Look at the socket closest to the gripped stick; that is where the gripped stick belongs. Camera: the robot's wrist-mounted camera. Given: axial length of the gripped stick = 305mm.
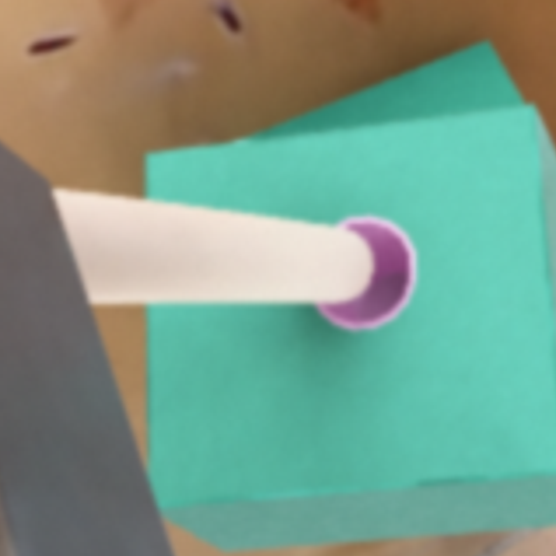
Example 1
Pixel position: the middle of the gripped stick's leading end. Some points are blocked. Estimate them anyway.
x=337, y=264
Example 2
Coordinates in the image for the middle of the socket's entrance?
x=362, y=272
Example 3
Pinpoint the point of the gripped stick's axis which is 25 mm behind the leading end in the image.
x=293, y=266
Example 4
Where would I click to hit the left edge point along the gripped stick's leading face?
x=301, y=267
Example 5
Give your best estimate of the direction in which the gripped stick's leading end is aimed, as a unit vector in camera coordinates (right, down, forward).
[0.30, 0.15, 0.94]
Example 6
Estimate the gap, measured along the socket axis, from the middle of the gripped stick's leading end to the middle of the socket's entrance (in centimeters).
0.4
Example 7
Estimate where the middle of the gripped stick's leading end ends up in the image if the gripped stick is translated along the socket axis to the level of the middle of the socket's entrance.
x=343, y=271
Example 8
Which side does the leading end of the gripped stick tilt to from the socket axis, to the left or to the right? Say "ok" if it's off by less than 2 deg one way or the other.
ok
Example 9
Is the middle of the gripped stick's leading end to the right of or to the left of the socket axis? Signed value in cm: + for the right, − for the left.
-0.3
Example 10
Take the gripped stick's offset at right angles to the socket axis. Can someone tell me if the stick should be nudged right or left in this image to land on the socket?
It should be nudged right.
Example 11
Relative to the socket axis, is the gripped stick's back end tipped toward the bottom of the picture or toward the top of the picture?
down
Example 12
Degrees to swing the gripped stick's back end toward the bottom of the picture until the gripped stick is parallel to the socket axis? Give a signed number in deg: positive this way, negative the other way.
-17
